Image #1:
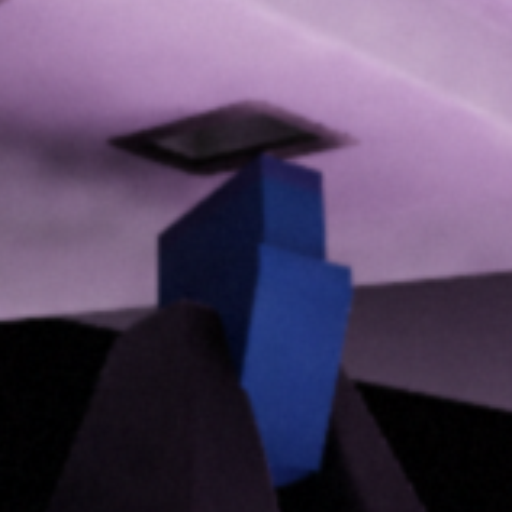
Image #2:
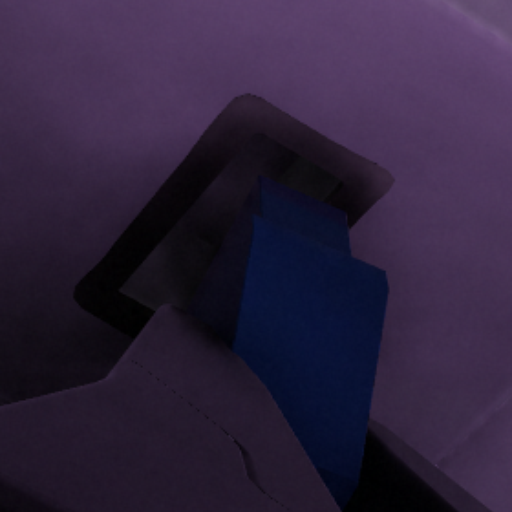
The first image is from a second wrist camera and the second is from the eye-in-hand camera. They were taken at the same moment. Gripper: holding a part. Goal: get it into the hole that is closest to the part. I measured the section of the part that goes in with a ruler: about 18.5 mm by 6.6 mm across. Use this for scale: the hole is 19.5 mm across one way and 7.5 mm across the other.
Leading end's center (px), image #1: (236, 204)
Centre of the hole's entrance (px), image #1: (225, 142)
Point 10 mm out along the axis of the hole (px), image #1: (210, 245)
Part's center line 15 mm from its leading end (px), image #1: (240, 356)
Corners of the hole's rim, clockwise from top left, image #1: (134, 145), (262, 112), (325, 138), (194, 168)
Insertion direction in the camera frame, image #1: [0.15, -0.96, 0.24]
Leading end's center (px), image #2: (243, 302)
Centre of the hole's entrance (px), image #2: (226, 241)
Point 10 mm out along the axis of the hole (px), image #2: (207, 337)
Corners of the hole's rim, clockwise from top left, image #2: (257, 128), (348, 183), (197, 345), (109, 296)
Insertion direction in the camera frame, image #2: [0.06, -0.62, 0.78]
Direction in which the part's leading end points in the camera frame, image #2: [-0.09, -0.44, 0.89]
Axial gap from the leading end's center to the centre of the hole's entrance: 5.5 mm
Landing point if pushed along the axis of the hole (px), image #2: (252, 250)
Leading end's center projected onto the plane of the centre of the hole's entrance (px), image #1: (244, 147)
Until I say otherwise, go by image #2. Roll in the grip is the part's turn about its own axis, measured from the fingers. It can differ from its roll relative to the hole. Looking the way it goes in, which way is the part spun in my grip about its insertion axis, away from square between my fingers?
Counterclockwise
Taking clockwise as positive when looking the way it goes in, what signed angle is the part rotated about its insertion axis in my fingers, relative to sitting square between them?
-8°
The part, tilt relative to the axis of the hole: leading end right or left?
Left
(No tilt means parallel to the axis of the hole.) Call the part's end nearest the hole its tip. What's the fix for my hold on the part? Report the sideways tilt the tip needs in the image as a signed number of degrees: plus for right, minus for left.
6°
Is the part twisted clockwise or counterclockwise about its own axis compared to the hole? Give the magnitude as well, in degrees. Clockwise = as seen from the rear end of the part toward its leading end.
Counterclockwise, 8°
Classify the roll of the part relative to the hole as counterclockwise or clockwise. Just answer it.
Counterclockwise
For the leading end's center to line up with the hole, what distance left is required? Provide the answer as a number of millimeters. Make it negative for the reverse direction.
2.0
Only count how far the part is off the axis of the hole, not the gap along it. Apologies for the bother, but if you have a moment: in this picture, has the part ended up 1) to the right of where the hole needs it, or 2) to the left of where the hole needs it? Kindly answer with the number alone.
1
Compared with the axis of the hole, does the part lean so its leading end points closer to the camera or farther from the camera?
Farther
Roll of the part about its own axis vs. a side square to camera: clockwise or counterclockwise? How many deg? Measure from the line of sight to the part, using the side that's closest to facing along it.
Clockwise, 28°
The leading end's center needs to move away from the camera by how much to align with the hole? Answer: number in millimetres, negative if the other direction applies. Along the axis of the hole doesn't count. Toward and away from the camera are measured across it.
-0.4
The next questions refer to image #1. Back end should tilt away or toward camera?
away
